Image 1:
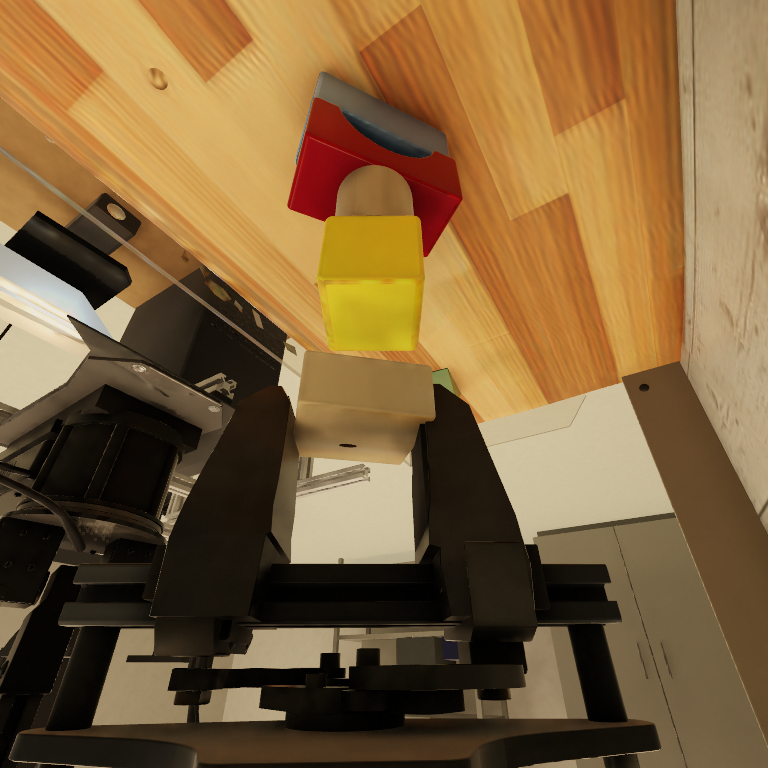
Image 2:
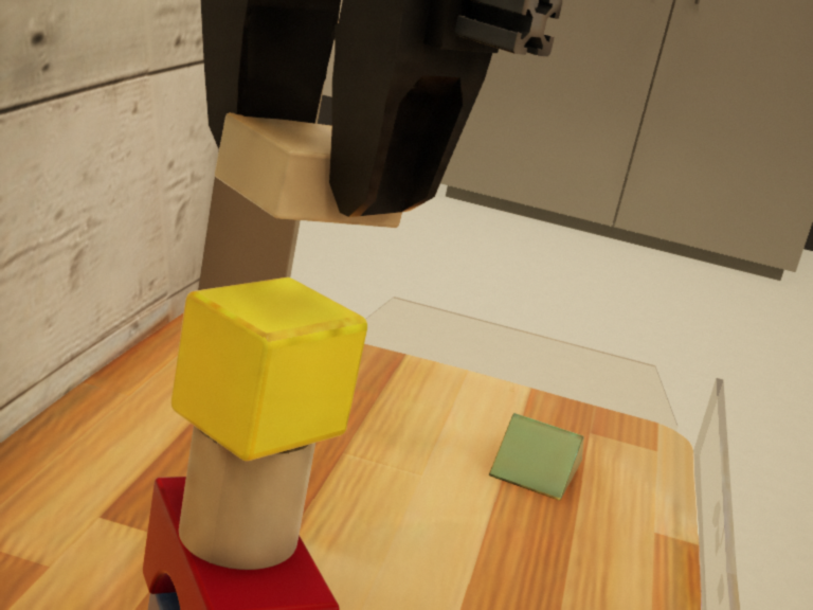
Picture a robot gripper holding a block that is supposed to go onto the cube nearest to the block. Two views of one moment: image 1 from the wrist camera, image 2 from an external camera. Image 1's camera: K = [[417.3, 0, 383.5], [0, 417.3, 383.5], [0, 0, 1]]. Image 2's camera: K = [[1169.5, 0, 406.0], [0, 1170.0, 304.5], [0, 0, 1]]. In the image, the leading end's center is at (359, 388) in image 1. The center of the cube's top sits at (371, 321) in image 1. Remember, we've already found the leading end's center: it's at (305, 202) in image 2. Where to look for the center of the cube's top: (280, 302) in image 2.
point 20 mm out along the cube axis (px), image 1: (370, 377)
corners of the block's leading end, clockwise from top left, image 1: (304, 348), (432, 364), (399, 419), (297, 409)
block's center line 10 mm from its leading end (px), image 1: (358, 424)
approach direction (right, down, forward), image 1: [0.01, -0.82, 0.58]
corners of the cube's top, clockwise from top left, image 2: (187, 286), (290, 273), (371, 318), (267, 337)
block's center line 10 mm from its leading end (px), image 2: (315, 156)
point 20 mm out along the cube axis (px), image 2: (295, 216)
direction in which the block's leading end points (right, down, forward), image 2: [-0.23, 0.93, 0.28]
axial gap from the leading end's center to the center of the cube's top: 24.0 mm
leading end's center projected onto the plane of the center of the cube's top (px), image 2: (286, 307)
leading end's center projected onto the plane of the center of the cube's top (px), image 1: (362, 320)
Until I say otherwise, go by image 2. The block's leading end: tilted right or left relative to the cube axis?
left
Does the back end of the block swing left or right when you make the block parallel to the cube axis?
left
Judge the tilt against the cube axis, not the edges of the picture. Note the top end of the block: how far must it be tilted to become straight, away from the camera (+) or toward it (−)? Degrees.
-3°
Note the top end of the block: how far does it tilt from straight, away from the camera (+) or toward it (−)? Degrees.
3°
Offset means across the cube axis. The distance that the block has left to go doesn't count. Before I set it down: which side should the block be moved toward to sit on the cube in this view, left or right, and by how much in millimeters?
Left, 1.6 millimeters
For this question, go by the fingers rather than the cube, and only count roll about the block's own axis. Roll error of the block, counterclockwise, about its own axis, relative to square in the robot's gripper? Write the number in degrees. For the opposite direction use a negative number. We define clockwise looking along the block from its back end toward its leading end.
-11
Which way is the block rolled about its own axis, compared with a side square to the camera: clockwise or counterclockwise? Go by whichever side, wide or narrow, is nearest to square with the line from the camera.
counterclockwise
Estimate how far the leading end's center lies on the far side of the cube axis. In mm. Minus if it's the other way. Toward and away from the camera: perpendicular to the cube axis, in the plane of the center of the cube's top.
-2.2
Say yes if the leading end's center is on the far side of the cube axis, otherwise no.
no
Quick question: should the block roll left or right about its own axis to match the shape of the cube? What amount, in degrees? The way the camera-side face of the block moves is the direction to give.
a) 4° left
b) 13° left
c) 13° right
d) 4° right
c
